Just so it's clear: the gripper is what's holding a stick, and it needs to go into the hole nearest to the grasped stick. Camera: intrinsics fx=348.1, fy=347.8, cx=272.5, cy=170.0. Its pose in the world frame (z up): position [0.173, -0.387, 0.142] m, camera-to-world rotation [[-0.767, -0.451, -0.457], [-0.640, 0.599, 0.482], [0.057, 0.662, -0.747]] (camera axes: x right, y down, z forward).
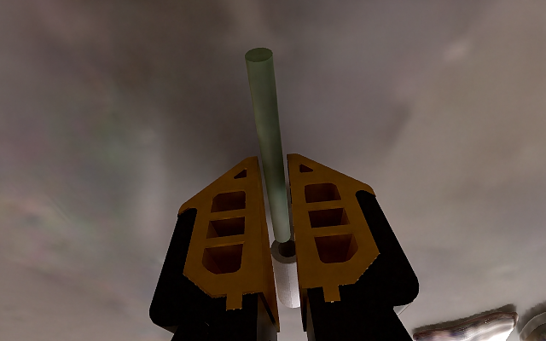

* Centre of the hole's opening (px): x=288, y=248
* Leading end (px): x=282, y=235
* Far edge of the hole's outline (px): x=287, y=239
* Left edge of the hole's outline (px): x=277, y=249
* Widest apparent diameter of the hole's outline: 21 px
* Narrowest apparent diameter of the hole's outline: 17 px
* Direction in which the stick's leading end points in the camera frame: [0.09, 0.67, 0.74]
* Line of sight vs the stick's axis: 32°
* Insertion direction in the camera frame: [0.10, 0.74, 0.66]
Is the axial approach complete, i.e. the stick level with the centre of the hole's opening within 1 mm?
No
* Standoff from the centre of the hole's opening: 8.7 mm
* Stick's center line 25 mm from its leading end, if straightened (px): x=277, y=200
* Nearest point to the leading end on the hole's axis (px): x=286, y=237
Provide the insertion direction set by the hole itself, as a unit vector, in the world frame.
[-0.71, 0.70, 0.00]
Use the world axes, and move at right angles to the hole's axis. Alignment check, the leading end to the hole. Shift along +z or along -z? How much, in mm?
1.7 mm +z
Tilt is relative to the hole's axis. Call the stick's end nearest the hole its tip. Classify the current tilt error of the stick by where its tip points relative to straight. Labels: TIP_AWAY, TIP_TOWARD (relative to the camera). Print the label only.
TIP_AWAY
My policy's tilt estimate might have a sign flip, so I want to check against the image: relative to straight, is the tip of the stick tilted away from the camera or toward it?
The tip is tilted away from the camera.
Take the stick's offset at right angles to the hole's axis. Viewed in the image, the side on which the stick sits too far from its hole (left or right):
Left
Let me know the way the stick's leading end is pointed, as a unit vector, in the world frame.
[-0.71, 0.70, -0.10]
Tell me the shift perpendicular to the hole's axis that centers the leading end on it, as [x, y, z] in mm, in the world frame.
[-1.5, -1.5, 1.7]
